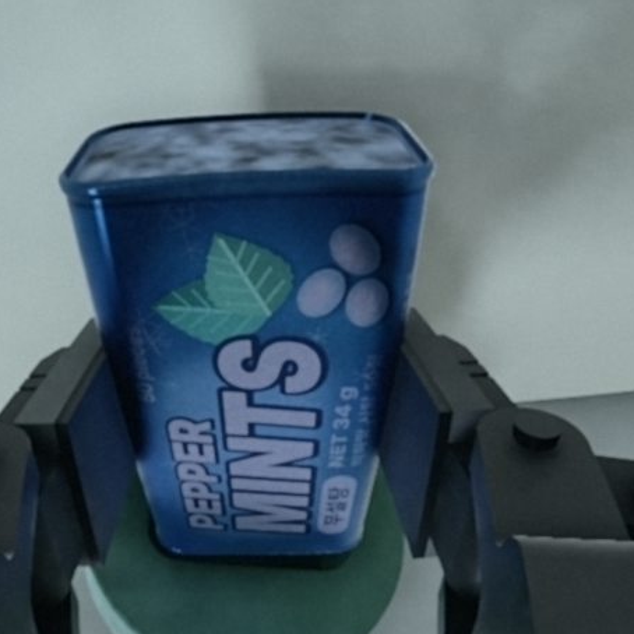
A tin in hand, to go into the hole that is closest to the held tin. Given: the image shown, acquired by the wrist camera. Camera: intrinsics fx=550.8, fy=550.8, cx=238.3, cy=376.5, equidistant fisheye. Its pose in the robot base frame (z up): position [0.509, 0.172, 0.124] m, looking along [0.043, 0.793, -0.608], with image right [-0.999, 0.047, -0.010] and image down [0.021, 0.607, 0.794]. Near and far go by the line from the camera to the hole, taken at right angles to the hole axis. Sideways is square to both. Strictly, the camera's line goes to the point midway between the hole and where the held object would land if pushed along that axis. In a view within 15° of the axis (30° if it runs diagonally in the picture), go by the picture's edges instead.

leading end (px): (258, 508)
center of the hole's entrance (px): (253, 510)
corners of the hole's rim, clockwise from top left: (155, 447), (343, 468), (353, 571), (144, 557)
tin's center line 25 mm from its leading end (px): (258, 431)
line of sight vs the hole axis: 27°
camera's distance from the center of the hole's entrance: 12.4 cm
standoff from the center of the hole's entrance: 7 mm
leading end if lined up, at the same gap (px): (261, 498)
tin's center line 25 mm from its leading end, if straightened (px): (295, 451)
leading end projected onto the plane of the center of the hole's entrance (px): (251, 520)

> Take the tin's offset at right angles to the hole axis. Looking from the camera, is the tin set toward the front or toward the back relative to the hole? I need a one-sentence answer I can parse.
It is set toward the front.

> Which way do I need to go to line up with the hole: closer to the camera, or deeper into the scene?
Deeper into the scene.

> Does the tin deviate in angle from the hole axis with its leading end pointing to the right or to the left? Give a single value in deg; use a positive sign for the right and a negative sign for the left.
17

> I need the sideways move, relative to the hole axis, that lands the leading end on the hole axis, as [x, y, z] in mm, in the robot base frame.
[-0.5, 0.1, -2.3]

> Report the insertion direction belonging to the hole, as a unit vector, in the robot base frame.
[0.26, 0.96, 0.00]

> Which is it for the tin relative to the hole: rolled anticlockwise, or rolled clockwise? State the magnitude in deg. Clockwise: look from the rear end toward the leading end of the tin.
1° clockwise

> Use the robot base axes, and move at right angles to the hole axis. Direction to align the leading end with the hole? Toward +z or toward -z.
-z

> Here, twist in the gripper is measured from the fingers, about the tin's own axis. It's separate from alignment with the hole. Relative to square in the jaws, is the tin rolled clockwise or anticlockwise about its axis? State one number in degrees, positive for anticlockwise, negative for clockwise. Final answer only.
-1

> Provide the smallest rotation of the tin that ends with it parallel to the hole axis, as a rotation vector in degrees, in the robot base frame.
[-8, 2, -14]
